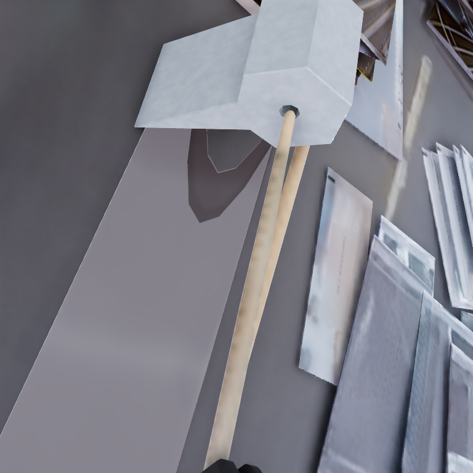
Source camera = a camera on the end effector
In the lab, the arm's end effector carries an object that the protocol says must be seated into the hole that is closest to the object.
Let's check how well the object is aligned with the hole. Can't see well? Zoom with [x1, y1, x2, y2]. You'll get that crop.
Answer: [250, 90, 360, 200]
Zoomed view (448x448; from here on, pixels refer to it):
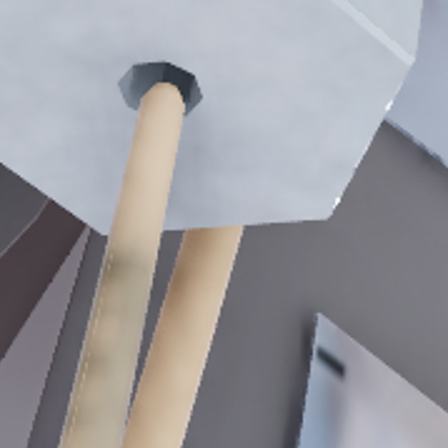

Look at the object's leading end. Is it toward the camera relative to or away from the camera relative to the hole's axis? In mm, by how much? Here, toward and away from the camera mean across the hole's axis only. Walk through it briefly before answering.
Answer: Leading end at (165, 90), hole at (160, 90)
Gap along the axis ≈ 2.0 mm
Pushed straight in, it lands at (169, 69)
Its miss has a component of 22.2 px toward the camera
Scale that way ≈ 9.28 px/mm
Offset = 22.2 / 9.28 = 2.4 mm
Answer: 2.4 mm toward

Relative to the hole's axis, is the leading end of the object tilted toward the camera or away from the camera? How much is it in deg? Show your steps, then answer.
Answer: Leading end at (165, 90)
20 mm back along its center line: (114, 331)
If it were straight, that would be at (123, 312)
The difference has a component of 22.5 px away from the camera
At about 8.49 px/mm, that's 22.5 / 8.49 = 2.7 mm
Its tail end leans asin(2.7 / 20) = 8° that way, so its leading end points toward the camera
Answer: 8 degrees toward

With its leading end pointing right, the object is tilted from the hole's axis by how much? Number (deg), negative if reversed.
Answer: 1

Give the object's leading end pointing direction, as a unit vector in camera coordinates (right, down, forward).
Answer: [0.21, -0.91, 0.35]
